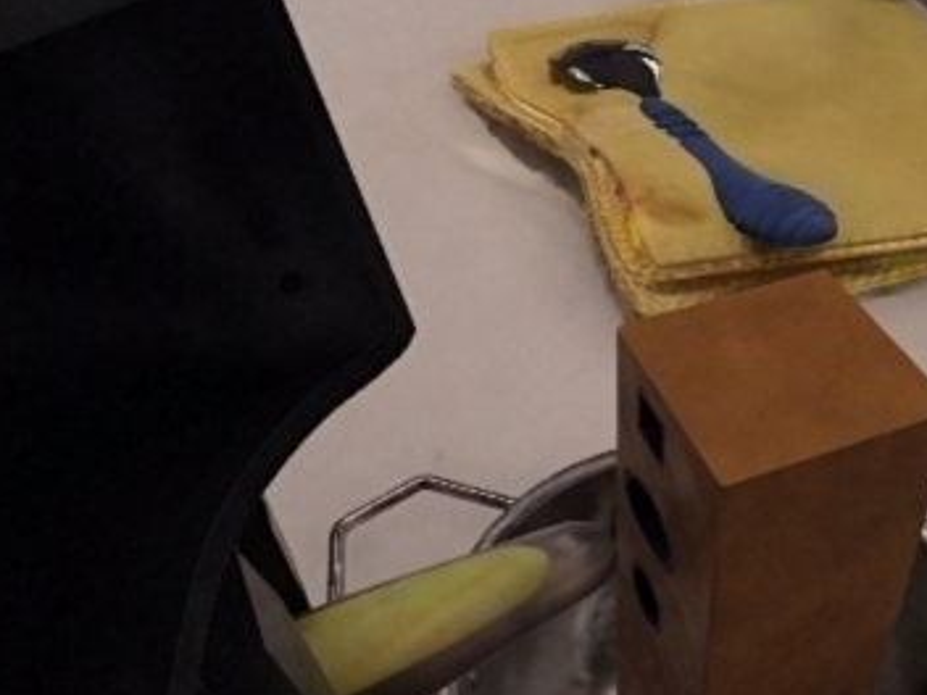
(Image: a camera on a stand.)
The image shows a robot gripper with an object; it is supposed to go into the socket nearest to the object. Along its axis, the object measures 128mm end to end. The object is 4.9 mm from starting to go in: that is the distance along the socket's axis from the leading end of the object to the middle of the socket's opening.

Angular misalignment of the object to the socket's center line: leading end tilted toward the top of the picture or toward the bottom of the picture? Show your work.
Leading end at (615, 540)
30 mm back along its center line: (402, 634)
If it were straight, that would be at (395, 614)
The difference has a component of 21.8 px toward the bottom of the picture
At about 8.01 px/mm, that's 21.8 / 8.01 = 2.7 mm
Its rear end leans asin(2.7 / 30) = 5° that way, so its leading end points toward the top of the picture
Final answer: Up
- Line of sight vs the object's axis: 80°
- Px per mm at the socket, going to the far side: 2.1
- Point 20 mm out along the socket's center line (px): (506, 566)
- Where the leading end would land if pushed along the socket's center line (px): (648, 529)
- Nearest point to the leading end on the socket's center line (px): (614, 530)
